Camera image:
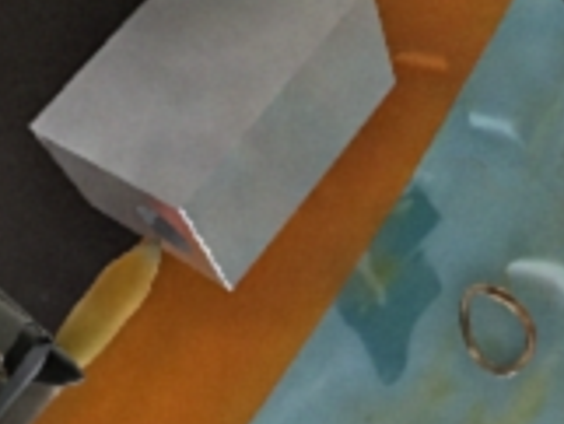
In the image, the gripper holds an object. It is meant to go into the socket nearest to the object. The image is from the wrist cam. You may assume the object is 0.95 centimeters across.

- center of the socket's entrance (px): [165, 230]
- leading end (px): [161, 238]
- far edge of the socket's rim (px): [160, 236]
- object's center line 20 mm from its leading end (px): [97, 317]
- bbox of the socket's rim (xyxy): [137, 206, 193, 254]
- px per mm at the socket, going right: 5.4
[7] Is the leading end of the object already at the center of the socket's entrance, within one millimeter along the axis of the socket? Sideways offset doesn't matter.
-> yes
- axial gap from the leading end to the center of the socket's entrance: 0.1 mm
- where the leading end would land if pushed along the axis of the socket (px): [162, 238]
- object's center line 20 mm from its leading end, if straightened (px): [95, 316]
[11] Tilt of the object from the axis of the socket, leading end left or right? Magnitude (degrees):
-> 1° left
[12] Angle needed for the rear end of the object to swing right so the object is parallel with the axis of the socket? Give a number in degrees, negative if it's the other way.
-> -1
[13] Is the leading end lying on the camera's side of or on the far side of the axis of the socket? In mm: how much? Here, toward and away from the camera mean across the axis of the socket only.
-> Hard to tell from this view: somewhere between 4.0 mm to the camera's side and 9.0 mm to the far side. I'd look again from closer, or from another side.
